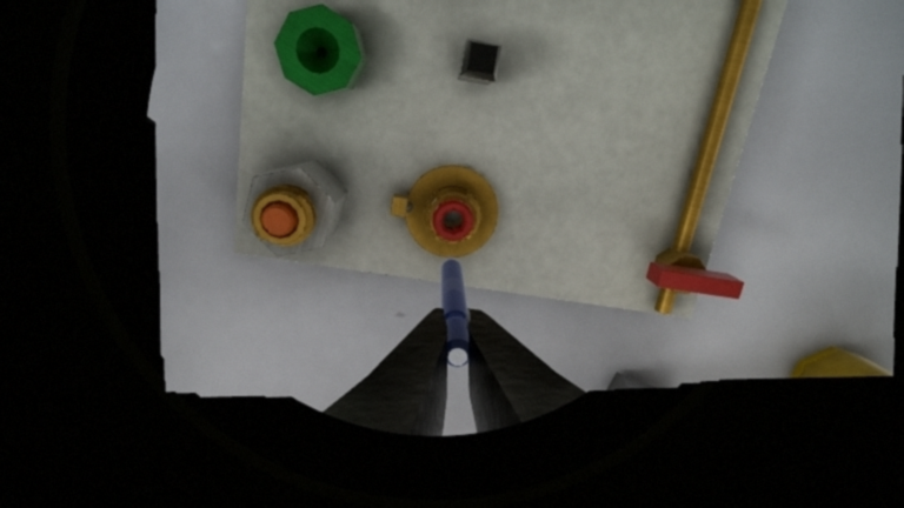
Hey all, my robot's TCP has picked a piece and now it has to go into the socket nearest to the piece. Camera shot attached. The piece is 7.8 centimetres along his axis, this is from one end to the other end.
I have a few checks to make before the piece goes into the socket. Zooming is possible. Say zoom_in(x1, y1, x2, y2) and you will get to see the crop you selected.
zoom_in(380, 180, 510, 310)
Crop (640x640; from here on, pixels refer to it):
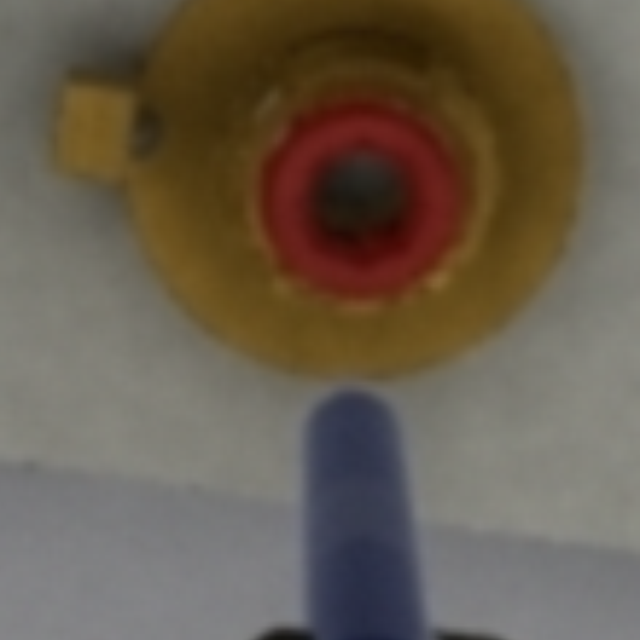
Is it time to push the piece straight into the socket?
No. Move the piece 1.9 mm right and 9.6 mm up in the image. Then push it straight in.
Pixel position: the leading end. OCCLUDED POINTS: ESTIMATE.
(349, 396)
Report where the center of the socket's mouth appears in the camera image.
(361, 204)
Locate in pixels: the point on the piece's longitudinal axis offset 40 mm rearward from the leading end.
(362, 585)
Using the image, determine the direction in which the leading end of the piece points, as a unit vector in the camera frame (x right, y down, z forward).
[-0.02, -0.29, 0.96]
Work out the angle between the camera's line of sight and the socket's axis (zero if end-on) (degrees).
12°
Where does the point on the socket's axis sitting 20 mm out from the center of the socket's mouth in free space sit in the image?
(370, 255)
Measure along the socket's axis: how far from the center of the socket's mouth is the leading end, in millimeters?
Unclear when looking along the axis: about 11 to 35 mm. A look from the side would settle it.
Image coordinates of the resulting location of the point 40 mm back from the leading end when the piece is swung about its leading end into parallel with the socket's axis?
(367, 571)
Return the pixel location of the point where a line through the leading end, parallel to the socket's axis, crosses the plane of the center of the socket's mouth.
(340, 309)
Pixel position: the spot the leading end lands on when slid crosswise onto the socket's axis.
(373, 278)
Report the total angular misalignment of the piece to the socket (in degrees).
1°
